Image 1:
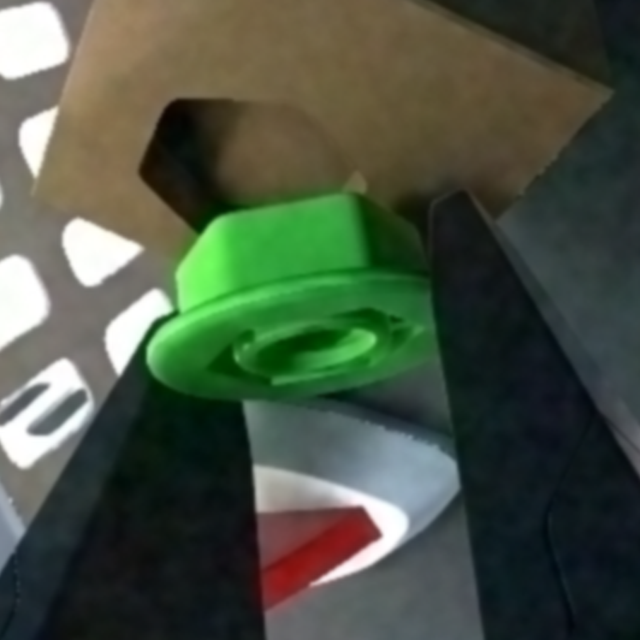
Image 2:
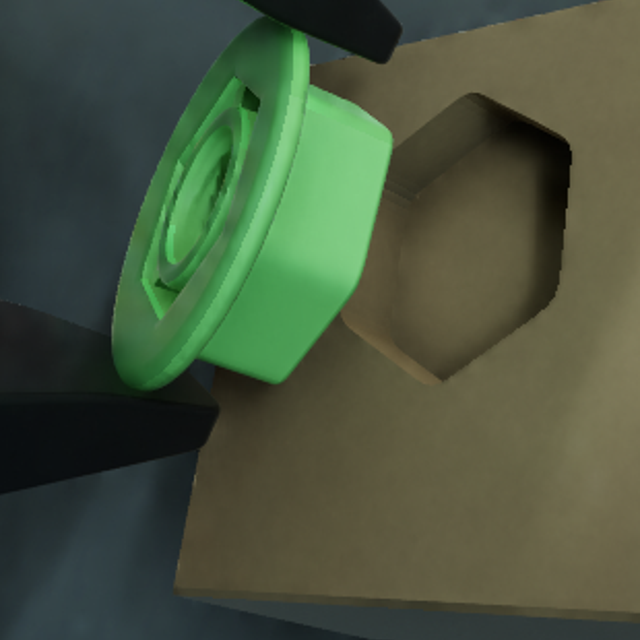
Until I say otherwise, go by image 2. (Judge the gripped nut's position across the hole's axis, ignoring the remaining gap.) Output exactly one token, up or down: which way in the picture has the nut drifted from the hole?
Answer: down
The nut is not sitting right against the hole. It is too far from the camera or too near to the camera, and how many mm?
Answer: Too far from the camera, by 4.6 mm.
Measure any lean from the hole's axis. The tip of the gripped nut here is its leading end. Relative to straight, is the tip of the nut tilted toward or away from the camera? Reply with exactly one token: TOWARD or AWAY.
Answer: TOWARD
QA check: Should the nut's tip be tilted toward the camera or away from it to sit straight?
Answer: The tip should be tilted 22.5° away from the camera.
